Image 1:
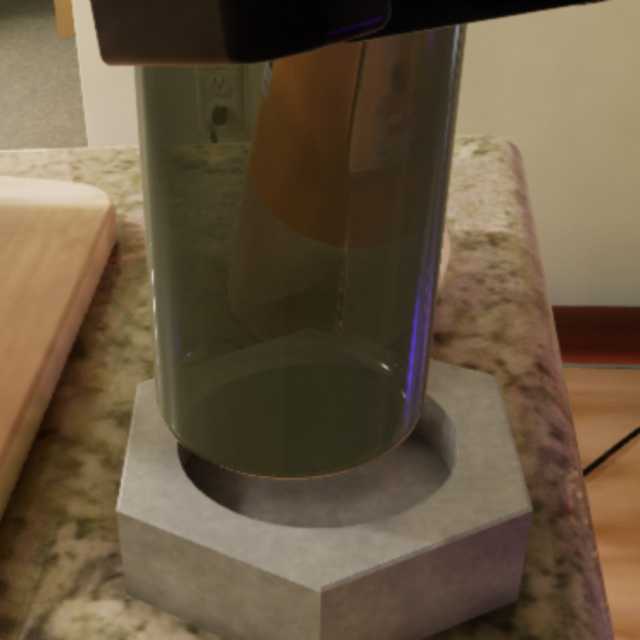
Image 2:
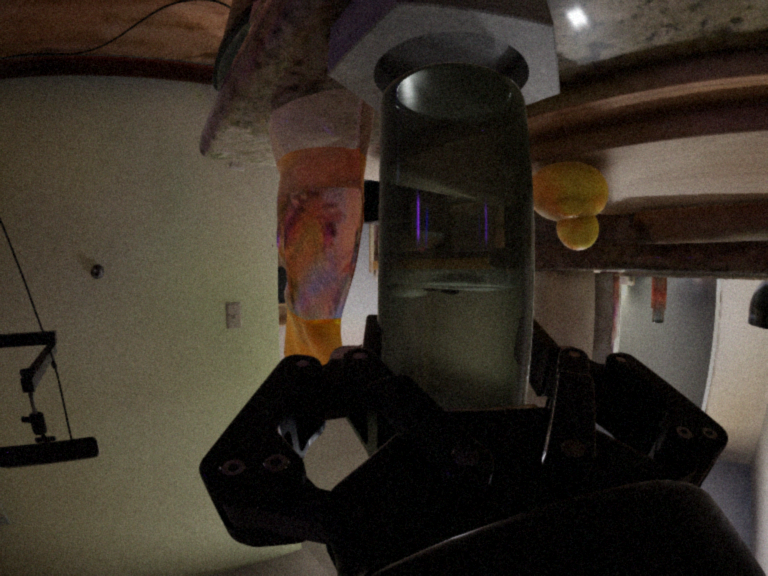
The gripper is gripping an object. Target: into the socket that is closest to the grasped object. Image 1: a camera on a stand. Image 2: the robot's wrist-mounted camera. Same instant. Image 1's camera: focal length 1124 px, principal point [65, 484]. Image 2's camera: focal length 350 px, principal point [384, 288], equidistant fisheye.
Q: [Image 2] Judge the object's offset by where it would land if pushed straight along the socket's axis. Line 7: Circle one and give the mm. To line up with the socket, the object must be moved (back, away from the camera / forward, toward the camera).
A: Forward, toward the camera, 10.0 mm
